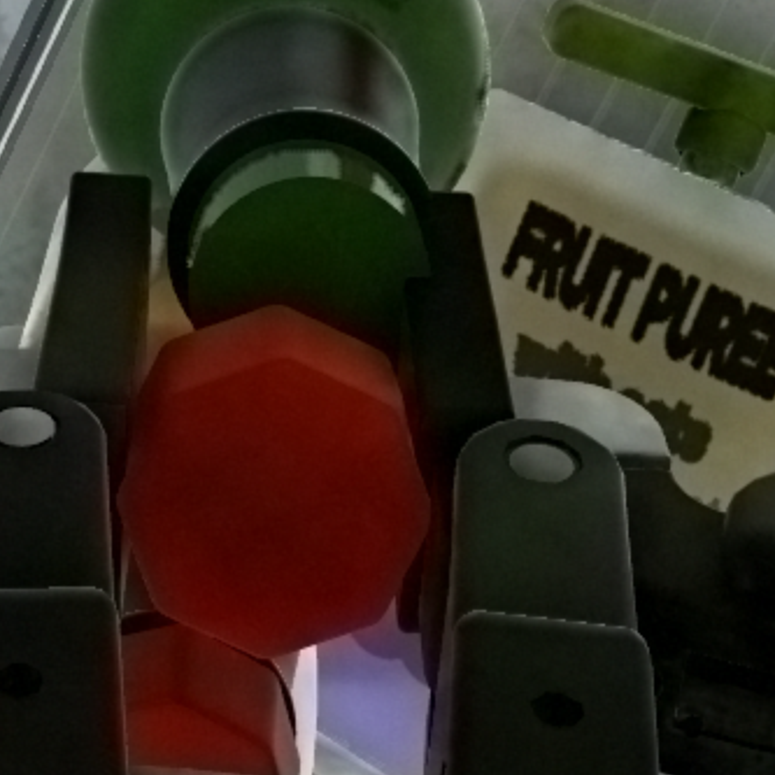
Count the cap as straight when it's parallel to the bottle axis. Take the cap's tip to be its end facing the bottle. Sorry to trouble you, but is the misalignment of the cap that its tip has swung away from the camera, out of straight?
Yes
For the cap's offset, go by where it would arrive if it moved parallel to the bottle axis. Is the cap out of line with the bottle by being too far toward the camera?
No
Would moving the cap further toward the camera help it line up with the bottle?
Yes
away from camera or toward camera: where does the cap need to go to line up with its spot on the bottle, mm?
toward camera, 11.4 mm
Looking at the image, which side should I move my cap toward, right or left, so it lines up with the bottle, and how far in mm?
Right, 4.3 mm
